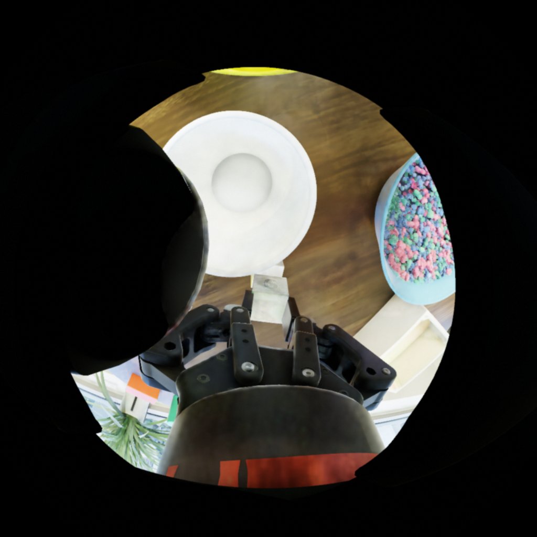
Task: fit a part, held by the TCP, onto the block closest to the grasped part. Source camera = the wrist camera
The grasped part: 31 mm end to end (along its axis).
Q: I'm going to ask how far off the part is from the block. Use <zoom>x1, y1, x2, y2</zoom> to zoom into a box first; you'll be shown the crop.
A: <zoom>220, 250, 320, 350</zoom>
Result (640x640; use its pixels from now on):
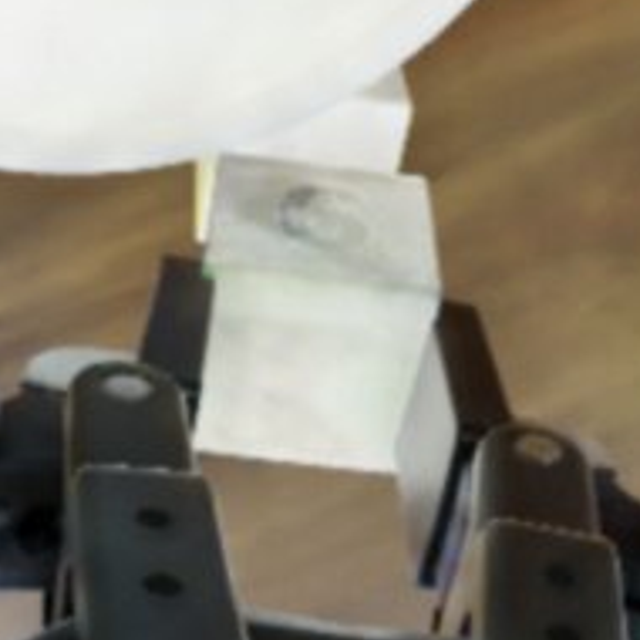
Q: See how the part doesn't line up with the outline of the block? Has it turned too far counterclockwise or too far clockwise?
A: counterclockwise
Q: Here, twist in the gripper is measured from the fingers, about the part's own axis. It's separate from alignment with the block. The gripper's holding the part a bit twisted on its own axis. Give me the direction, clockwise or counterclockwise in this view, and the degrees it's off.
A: Counterclockwise, 3°
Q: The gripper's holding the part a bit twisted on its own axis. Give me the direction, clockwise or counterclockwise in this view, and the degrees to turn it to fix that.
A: Clockwise, 3°
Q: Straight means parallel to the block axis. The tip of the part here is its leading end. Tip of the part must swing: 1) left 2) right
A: 1
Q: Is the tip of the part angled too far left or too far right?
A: Too far right
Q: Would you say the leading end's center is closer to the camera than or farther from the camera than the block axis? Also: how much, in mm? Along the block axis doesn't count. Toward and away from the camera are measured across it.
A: farther, 2.7 mm
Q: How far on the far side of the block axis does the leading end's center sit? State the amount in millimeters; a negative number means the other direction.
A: 2.7
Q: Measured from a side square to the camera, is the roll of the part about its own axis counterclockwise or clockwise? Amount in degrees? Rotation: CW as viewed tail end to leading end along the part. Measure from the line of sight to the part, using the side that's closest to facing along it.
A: clockwise, 6°
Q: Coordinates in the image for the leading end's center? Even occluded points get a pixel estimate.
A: (309, 251)
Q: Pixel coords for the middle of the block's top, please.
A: (302, 177)
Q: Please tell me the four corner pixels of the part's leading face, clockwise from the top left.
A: (217, 147), (428, 174), (393, 346), (196, 322)
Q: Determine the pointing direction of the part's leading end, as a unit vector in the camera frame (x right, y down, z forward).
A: [0.02, -0.43, 0.90]
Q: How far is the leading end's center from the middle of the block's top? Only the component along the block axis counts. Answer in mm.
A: 17.7 mm
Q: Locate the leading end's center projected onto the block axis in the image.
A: (308, 235)
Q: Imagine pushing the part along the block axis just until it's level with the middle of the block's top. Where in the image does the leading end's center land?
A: (302, 192)
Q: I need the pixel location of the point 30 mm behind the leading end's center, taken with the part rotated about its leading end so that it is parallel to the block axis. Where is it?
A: (322, 372)
